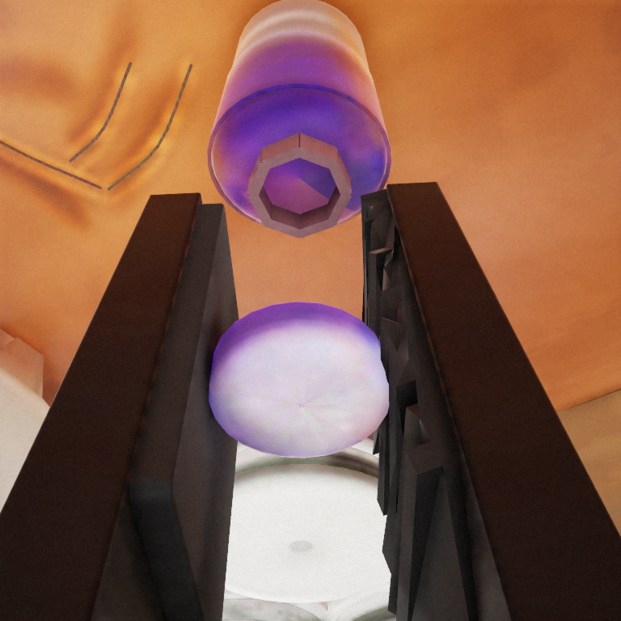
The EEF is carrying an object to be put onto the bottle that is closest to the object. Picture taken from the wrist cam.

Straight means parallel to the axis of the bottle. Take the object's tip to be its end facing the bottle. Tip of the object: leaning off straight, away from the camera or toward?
Away
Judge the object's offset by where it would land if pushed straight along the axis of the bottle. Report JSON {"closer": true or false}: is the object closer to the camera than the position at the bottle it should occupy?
{"closer": false}
